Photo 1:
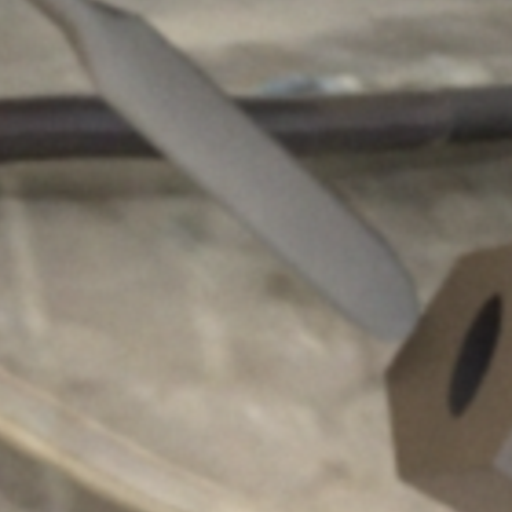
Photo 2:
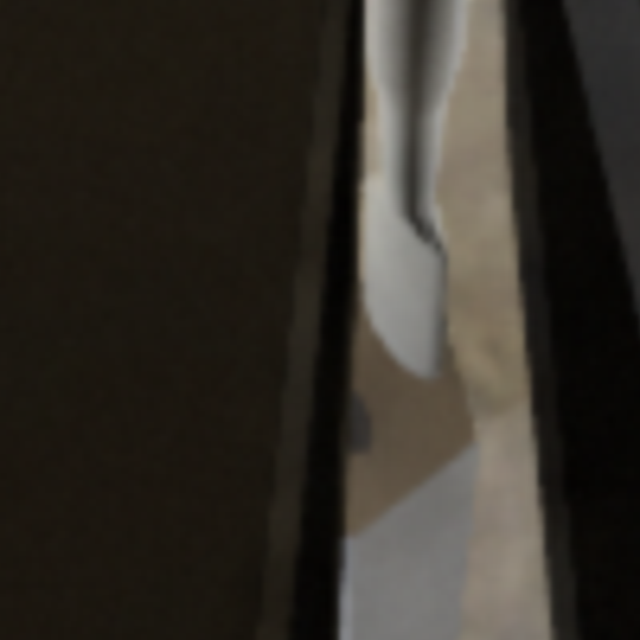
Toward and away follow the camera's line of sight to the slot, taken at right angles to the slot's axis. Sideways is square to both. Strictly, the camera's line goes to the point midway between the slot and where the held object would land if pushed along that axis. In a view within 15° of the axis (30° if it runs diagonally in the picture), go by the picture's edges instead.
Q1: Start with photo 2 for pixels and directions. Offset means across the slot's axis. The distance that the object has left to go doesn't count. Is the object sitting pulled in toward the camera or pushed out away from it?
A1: Pushed out away from the camera, 1.7 mm.

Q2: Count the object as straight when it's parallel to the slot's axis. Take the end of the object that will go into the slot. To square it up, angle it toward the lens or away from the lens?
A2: Toward the lens

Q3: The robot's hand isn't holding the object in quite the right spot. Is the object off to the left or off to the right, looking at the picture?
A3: It's off to the right.

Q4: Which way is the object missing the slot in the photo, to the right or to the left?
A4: It's missing it to the right.
